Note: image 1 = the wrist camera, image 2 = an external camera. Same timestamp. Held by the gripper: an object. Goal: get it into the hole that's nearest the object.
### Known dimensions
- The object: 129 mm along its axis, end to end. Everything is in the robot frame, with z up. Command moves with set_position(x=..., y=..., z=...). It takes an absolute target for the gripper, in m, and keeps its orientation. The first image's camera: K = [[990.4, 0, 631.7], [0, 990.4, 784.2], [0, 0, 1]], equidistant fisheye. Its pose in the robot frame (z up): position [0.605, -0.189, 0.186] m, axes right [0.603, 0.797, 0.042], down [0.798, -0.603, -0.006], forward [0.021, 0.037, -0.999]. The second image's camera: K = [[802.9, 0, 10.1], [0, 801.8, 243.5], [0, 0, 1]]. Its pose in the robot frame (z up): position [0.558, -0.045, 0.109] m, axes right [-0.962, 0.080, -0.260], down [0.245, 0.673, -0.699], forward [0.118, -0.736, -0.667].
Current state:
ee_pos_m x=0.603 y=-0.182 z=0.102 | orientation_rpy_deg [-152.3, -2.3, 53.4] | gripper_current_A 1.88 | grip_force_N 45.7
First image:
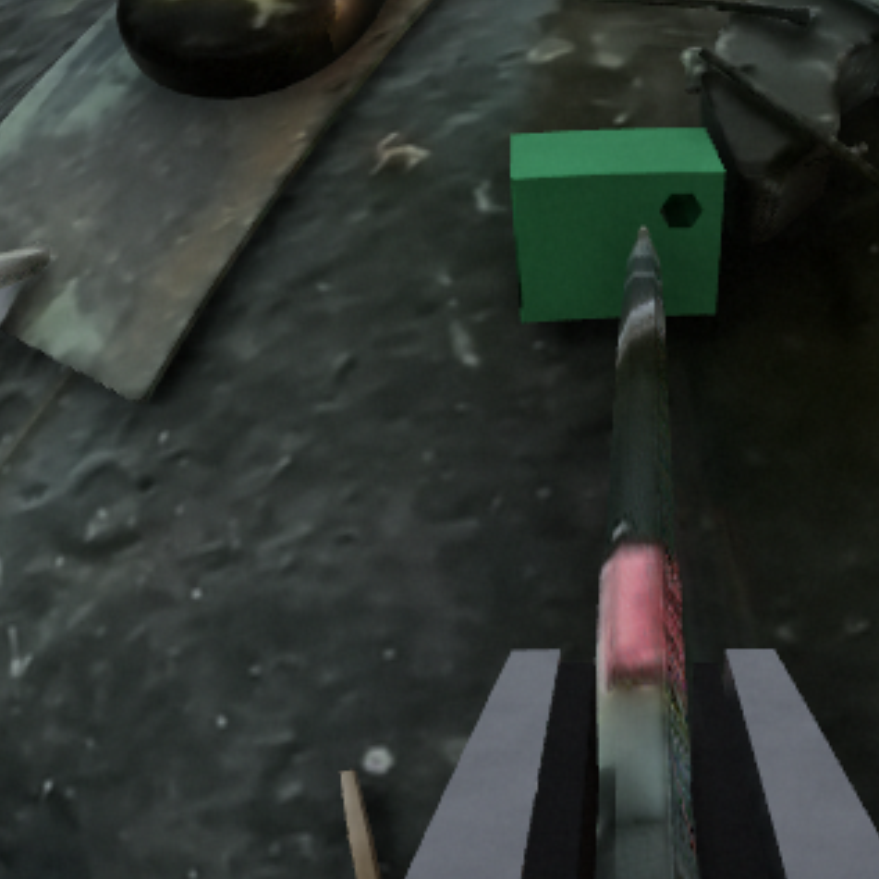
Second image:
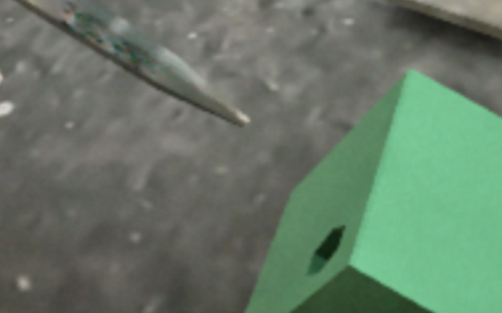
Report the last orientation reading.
[-152.3, -2.3, 53.4]
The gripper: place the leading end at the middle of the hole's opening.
set_position(x=0.598, y=-0.169, z=0.090)
